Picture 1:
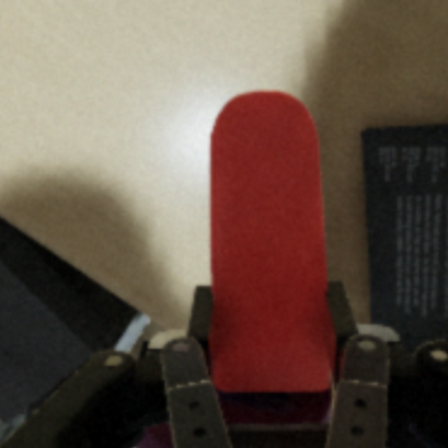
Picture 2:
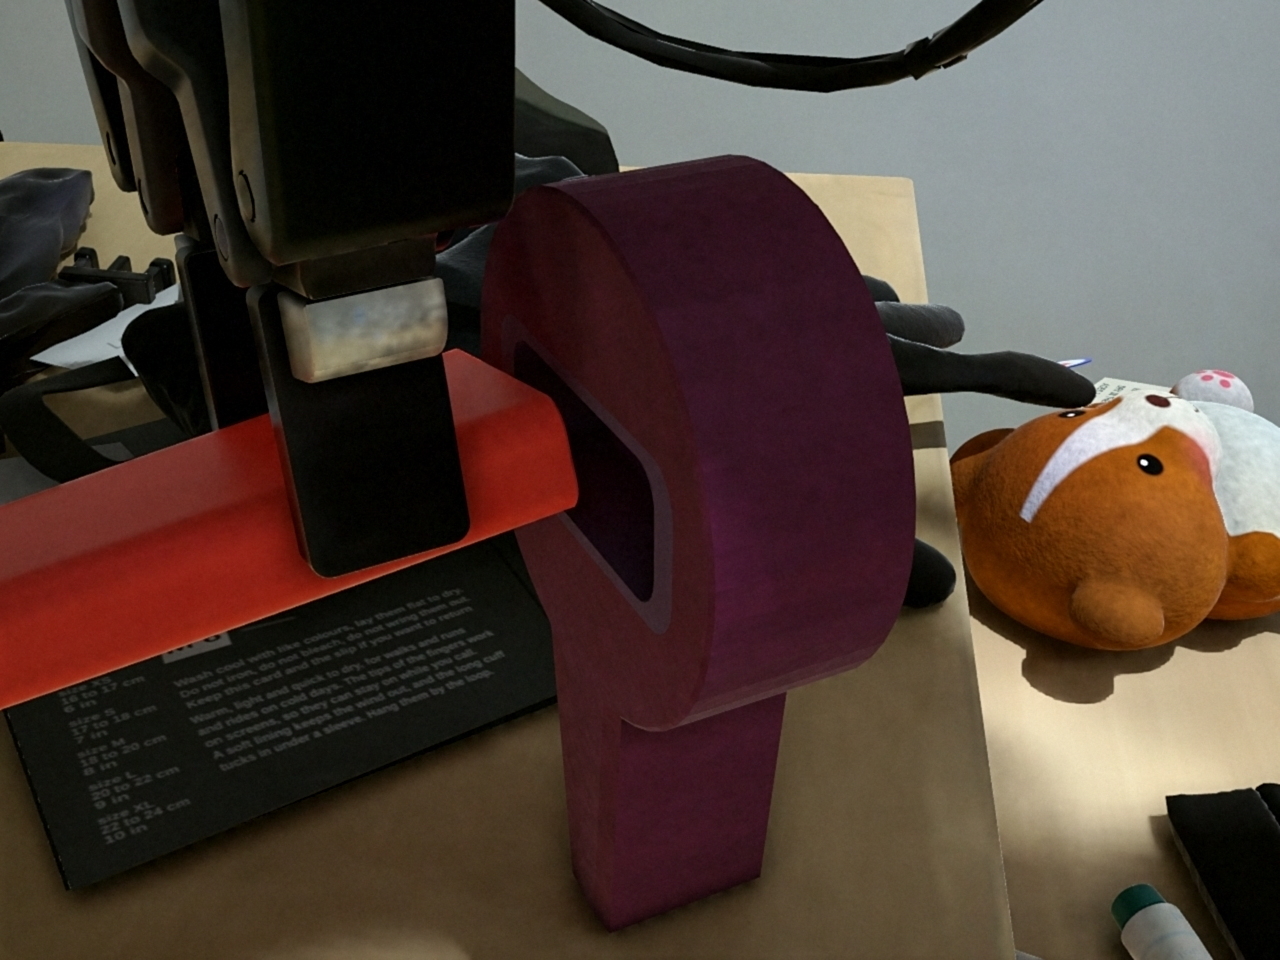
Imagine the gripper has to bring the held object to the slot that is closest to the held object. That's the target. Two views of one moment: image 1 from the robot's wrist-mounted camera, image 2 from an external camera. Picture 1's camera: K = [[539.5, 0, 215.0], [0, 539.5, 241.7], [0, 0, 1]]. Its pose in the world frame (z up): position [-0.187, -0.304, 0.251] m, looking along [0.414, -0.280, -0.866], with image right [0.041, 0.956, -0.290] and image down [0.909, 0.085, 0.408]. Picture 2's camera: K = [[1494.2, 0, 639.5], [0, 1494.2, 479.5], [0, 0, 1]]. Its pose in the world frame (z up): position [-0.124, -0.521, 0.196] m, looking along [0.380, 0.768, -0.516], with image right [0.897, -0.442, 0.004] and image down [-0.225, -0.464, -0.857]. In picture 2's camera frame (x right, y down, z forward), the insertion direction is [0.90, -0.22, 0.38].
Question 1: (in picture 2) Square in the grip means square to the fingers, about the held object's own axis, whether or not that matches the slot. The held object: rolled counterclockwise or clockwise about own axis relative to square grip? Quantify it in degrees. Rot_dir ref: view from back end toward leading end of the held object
Clockwise, 1°
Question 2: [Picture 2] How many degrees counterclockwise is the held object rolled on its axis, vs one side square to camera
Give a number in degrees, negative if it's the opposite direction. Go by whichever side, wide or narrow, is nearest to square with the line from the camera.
-19
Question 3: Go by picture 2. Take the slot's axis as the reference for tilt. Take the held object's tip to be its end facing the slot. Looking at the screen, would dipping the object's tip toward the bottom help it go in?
Yes
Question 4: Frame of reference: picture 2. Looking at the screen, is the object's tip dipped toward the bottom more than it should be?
No
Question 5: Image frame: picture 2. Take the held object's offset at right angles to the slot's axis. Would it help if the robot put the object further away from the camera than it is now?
No
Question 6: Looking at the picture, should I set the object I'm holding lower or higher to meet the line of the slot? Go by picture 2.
lower
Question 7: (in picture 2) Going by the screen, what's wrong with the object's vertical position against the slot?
It's high
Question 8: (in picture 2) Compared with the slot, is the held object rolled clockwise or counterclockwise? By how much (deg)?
Counterclockwise, 13°
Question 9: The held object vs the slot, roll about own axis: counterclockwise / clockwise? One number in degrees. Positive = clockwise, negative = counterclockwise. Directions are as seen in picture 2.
-13
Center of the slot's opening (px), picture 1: (229, 380)
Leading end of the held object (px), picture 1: (271, 379)
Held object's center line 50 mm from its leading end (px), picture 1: (268, 256)
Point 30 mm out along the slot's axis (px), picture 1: (227, 314)
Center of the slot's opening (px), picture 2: (578, 464)
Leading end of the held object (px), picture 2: (514, 422)
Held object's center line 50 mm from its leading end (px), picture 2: (185, 533)
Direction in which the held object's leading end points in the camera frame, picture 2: [0.87, -0.32, 0.37]
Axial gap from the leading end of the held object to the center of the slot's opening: 3.2 mm
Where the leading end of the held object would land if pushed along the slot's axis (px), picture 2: (533, 418)
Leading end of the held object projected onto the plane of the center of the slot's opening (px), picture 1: (271, 385)
